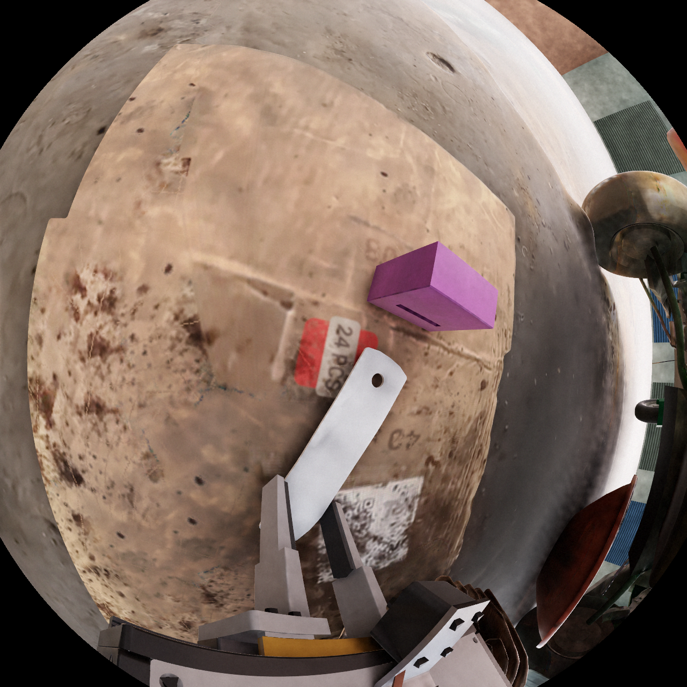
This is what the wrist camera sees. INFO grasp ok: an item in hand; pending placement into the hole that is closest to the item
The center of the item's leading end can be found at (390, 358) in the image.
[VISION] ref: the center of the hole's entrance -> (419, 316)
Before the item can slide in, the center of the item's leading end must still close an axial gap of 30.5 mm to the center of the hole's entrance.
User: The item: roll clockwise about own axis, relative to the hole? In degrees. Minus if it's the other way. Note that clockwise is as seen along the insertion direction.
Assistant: -6
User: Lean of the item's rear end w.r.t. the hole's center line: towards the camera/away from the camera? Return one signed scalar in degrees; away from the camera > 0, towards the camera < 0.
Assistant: -11
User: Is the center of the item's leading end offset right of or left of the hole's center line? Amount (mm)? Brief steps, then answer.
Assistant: Leading end at (390, 358), hole at (419, 316)
Gap along the axis ≈ 30.5 mm
Pushed straight in, it lands at (403, 309)
Its miss has a component of 17.6 px left
Scale that way ≈ 1.64 px/mm
Offset = 17.6 / 1.64 = 10.7 mm
=> Left, 10.7 mm
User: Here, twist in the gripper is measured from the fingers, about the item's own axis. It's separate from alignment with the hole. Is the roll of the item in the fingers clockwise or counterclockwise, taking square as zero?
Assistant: Counterclockwise
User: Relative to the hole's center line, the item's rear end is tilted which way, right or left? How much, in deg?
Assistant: Left, 14°
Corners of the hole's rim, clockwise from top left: (395, 305), (400, 304), (441, 326), (435, 326)
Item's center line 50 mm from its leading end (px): (345, 434)
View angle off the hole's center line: 72°
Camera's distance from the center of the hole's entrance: 16.8 cm
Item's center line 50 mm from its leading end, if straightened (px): (366, 442)
